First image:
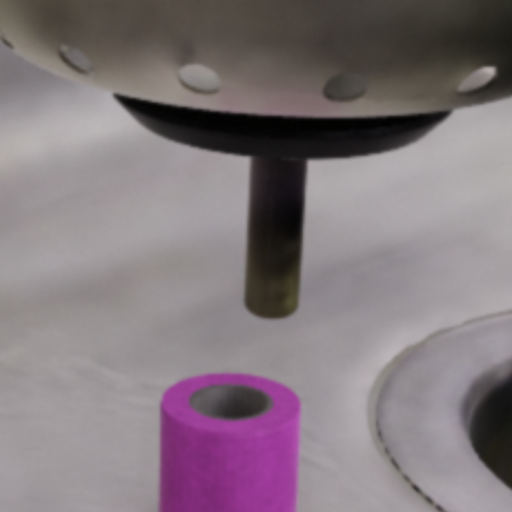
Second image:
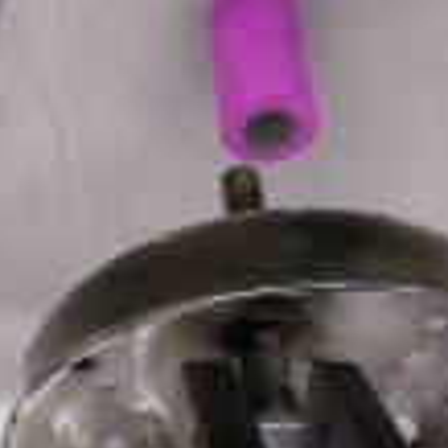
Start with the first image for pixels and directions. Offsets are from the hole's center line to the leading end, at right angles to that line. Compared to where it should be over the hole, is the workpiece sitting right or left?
right

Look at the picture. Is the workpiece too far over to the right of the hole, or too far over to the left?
right

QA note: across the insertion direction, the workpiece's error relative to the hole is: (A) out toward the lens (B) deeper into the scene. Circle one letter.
B

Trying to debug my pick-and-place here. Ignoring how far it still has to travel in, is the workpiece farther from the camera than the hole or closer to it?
Farther
